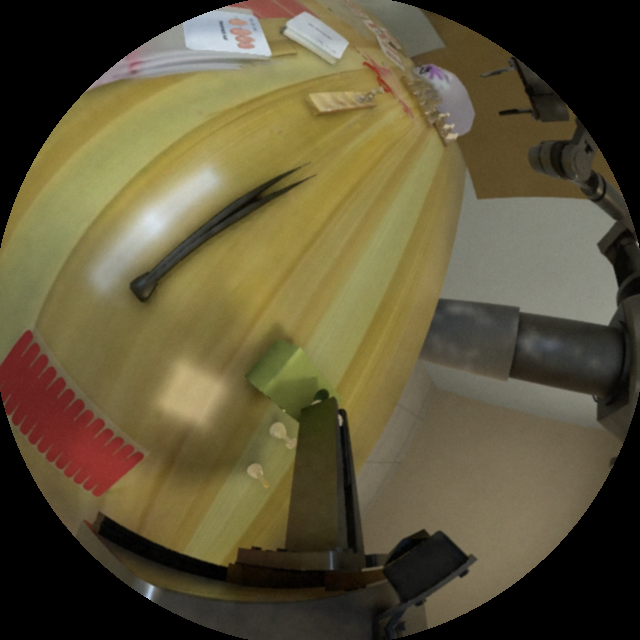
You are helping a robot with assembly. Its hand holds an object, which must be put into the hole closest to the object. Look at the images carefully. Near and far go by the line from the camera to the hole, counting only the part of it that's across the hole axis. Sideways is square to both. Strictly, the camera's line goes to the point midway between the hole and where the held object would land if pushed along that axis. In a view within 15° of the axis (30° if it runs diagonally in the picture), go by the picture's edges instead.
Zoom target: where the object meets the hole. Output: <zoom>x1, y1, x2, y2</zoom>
<zoom>280, 360, 380, 460</zoom>
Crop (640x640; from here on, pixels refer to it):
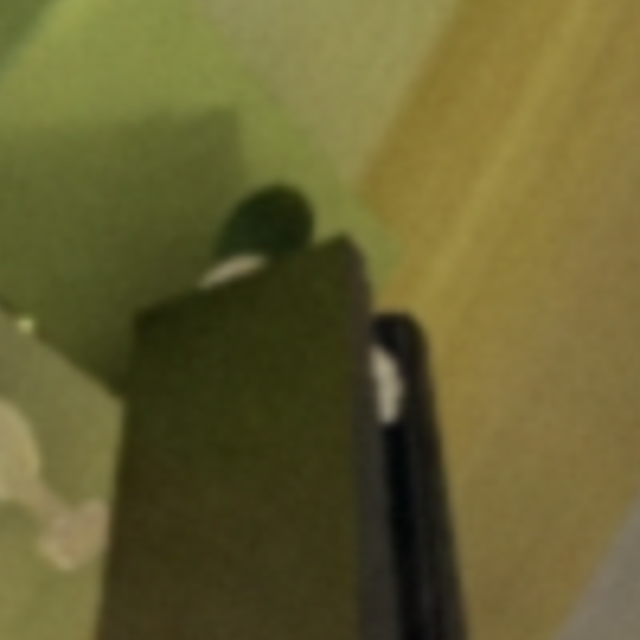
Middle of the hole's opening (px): (264, 245)
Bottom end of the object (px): (236, 311)
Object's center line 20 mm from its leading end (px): (357, 386)
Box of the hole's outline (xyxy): [212, 184, 313, 305]
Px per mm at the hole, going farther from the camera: 6.3
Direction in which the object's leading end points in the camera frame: [-0.56, -0.04, 0.83]
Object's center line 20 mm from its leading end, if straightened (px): (373, 394)
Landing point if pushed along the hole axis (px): (216, 298)
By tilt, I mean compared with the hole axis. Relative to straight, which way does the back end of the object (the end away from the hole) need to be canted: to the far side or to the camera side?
Far side
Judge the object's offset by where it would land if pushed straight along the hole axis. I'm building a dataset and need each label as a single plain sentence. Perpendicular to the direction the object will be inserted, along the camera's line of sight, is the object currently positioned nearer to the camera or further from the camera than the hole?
It is positioned nearer to the camera.
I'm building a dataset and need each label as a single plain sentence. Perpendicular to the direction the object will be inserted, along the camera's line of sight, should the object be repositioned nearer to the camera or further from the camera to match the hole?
It should be repositioned further from the camera.
